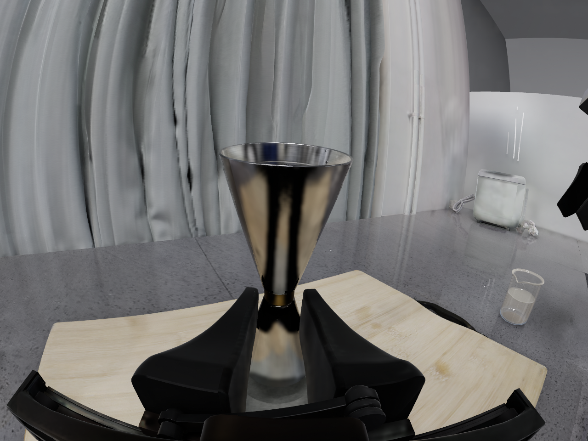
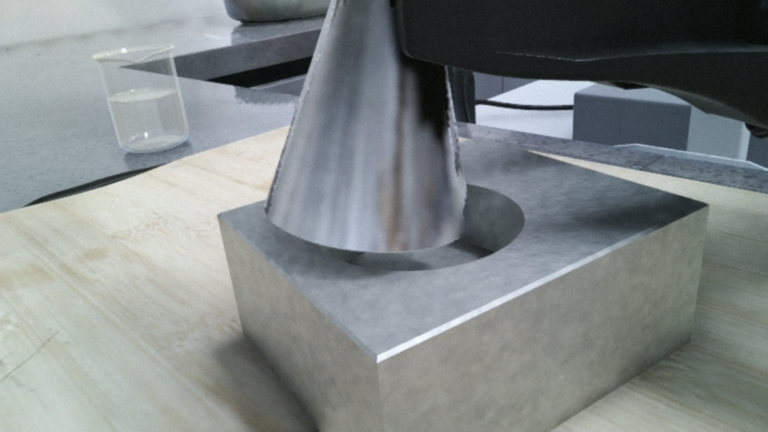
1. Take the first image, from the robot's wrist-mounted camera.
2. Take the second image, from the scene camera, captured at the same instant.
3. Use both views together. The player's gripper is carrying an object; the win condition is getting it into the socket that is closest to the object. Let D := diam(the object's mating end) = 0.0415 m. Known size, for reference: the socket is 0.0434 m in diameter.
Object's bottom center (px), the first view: (276, 357)
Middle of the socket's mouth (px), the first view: (275, 373)
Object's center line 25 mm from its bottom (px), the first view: (277, 329)
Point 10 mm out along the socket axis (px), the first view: (275, 361)
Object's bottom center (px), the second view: (368, 210)
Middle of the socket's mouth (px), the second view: (417, 219)
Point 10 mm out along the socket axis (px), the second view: (414, 174)
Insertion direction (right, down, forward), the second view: [0.09, 0.91, 0.40]
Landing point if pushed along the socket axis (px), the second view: (370, 227)
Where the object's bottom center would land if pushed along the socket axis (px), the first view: (276, 361)
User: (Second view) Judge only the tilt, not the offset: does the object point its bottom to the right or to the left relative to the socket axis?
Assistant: Left
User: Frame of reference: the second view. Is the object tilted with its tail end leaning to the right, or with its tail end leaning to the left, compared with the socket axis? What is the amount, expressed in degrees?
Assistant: 10 degrees right
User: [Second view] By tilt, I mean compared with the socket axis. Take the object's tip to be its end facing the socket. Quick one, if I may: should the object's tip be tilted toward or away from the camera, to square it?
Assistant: Away
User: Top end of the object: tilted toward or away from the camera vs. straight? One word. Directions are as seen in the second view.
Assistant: away
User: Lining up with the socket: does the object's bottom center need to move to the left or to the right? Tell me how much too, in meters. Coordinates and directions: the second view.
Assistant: 0.010 m right
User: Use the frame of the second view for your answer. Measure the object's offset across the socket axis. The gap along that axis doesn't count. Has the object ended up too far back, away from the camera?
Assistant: No
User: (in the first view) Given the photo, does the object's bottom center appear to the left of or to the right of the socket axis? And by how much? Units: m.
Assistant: 0.000 m
